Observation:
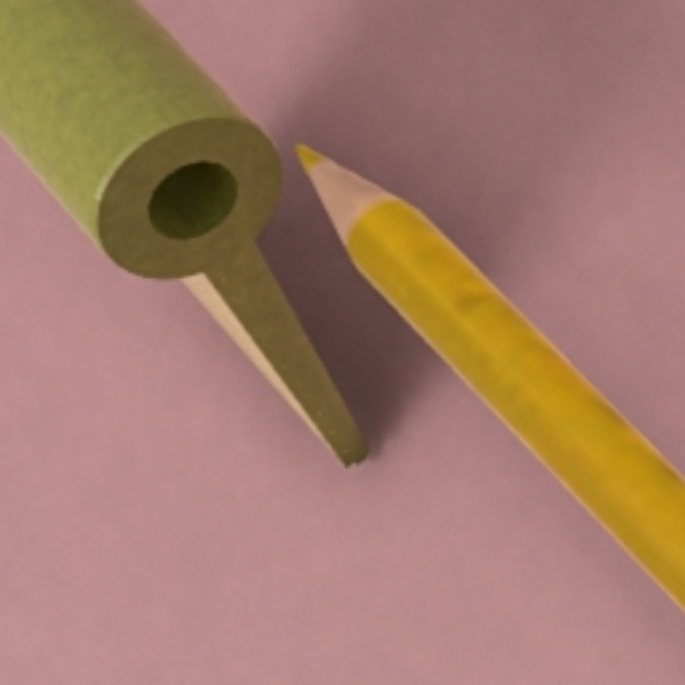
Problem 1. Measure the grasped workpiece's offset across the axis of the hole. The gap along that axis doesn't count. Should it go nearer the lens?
Yes

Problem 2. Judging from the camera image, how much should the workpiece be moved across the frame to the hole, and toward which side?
10 mm toward the left
